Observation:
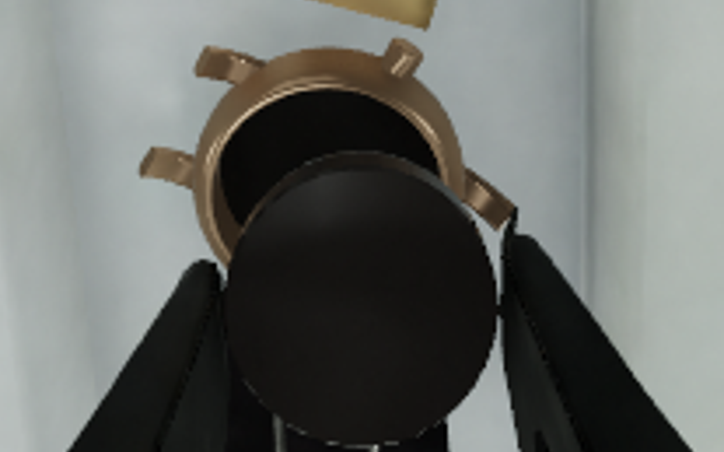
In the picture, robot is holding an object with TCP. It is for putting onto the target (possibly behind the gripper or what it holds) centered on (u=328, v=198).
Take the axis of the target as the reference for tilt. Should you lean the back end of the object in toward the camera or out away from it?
away
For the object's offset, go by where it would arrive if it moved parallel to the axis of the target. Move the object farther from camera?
No
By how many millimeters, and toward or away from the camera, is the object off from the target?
4 mm away from the camera.
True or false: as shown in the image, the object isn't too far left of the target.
True
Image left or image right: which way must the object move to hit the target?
Image left
